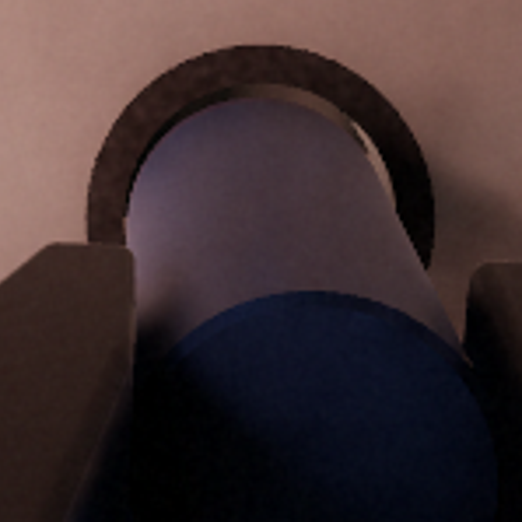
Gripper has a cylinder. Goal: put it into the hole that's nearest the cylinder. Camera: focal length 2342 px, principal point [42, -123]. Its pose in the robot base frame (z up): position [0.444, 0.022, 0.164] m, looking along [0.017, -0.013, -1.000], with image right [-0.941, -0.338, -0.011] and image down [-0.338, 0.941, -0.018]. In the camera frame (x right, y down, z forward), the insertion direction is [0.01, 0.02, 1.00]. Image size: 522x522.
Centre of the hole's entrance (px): [260, 219]
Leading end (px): [257, 224]
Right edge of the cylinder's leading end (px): [387, 225]
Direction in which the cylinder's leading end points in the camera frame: [0.04, -0.07, 1.00]
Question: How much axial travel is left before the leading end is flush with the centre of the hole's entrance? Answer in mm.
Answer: Can't tell exactly from nearly end-on: about 1 to 17 mm. A look from the side would help.
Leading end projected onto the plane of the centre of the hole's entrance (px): [252, 217]
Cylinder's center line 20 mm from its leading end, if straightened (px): [287, 272]
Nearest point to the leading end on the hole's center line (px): [264, 225]
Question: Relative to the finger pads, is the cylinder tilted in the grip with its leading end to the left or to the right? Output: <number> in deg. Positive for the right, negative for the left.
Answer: 0
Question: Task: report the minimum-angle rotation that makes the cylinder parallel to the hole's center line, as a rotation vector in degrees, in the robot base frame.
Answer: [5, 0, 0]
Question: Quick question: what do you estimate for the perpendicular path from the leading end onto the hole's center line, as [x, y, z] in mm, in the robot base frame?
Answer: [-0.5, -0.1, 0.0]
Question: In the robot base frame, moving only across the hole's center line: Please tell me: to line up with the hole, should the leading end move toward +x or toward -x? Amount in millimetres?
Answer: 0.5 mm -x
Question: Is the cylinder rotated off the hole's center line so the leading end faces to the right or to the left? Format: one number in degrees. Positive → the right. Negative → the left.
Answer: 2
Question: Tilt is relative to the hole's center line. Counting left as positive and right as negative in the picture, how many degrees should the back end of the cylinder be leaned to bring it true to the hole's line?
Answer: -2°
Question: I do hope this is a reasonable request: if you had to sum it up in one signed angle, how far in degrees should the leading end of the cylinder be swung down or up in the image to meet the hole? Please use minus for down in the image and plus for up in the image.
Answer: -5°
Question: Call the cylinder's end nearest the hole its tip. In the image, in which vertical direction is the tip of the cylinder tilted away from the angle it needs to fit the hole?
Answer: Up
